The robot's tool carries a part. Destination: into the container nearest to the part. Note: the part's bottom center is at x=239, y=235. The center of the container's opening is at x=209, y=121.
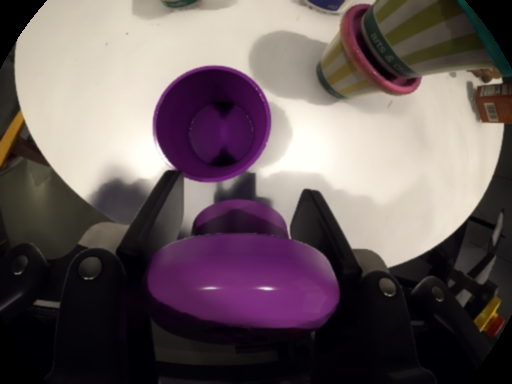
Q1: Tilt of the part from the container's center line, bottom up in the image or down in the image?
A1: up

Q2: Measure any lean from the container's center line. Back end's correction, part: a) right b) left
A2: a

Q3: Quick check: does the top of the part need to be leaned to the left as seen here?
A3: No.

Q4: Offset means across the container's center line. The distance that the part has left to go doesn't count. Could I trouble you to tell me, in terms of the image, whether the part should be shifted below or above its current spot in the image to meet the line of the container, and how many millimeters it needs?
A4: Above, 36 mm

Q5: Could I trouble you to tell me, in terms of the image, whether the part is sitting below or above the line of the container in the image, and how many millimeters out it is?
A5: Below, 36 mm

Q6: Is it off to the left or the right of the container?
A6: right

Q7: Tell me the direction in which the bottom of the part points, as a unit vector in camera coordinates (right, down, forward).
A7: [-0.05, -0.61, 0.79]

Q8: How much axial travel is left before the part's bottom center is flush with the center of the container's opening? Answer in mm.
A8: Unclear from nearly end-on: about 10 to 21 mm. A look from the side would help.

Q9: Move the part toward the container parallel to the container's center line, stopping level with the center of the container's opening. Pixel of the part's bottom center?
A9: x=238, y=220

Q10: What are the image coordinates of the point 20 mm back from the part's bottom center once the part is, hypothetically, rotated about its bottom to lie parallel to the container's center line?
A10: x=241, y=274

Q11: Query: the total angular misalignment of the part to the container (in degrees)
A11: 26
